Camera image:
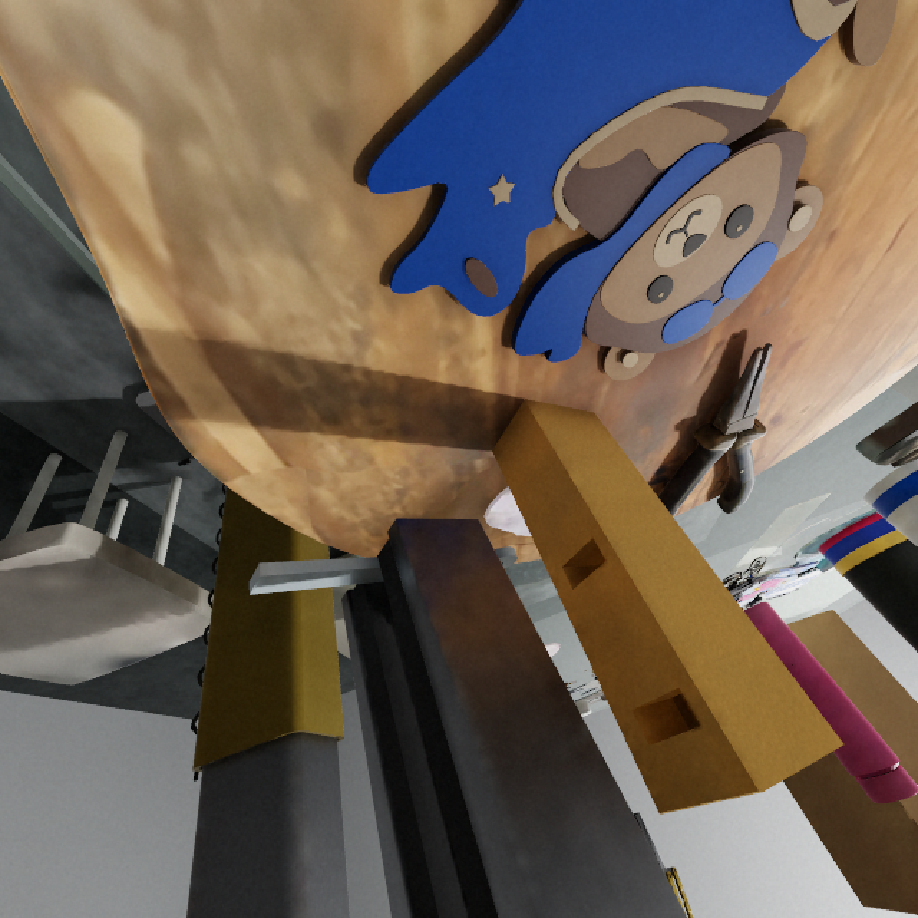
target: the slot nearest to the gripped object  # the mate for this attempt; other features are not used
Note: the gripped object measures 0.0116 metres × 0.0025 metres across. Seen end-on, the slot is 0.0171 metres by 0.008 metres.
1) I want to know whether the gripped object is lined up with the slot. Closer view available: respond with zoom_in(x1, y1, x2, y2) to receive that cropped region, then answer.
zoom_in(430, 440, 620, 630)
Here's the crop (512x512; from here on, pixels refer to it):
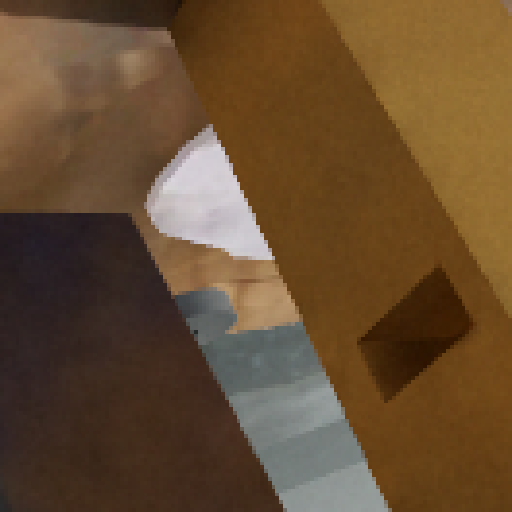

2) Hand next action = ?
Tilt the gripped object's rear end 9° farther from the camera, pivoting on its leading end. Twist it 6° counterclockwise, as seen from its rear end. Shift the gripped object 2 mm down in the image. Then guide it straight in.
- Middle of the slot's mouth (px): (412, 334)
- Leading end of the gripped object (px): (219, 322)
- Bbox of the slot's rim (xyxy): [356, 263, 475, 403]
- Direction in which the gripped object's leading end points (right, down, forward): [0.79, 0.10, 0.60]
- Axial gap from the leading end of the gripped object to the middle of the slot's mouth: 26 mm
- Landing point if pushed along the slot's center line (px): (406, 315)
